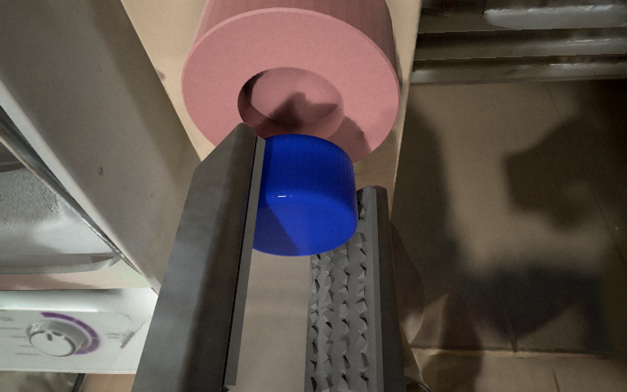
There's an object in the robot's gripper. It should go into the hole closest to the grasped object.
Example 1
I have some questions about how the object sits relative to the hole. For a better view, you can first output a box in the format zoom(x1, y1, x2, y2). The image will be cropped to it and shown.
zoom(160, 0, 460, 300)
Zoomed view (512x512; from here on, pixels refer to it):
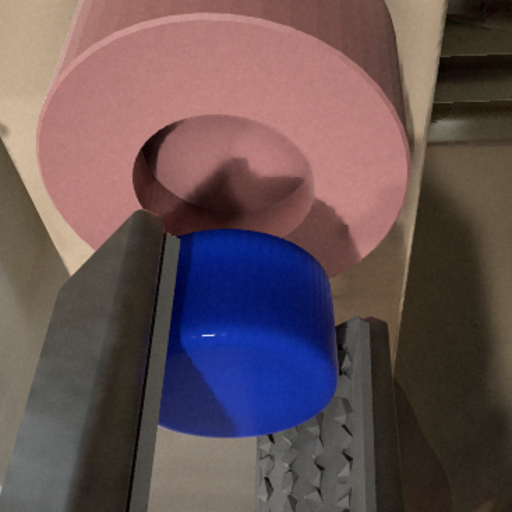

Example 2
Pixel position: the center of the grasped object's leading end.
x=228, y=298

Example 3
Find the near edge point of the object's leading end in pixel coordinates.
x=236, y=228

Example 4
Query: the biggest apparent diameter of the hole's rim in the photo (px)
183 px

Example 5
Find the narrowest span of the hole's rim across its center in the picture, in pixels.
134 px

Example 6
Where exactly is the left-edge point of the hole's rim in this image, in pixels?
x=132, y=179

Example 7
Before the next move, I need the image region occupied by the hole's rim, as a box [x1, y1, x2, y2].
[132, 114, 315, 249]

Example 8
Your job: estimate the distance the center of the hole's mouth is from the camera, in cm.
12.2 cm

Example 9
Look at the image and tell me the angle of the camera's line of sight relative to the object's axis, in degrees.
53.3°

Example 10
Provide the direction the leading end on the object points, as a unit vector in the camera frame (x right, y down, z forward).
[-0.03, -0.83, 0.55]

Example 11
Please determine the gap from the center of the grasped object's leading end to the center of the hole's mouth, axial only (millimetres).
25.4 mm

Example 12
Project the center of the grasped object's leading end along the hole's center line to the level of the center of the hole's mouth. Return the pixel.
x=238, y=181

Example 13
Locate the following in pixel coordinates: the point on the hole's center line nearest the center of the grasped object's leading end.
x=212, y=305

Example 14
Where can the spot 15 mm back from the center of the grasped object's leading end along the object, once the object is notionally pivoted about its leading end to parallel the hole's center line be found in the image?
x=221, y=383

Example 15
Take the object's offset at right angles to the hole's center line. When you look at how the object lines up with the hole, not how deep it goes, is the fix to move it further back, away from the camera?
Yes

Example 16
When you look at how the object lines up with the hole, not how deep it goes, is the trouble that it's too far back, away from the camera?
No

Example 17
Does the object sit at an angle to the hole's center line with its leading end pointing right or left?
left

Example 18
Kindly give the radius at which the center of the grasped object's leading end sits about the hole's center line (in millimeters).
3.3 mm
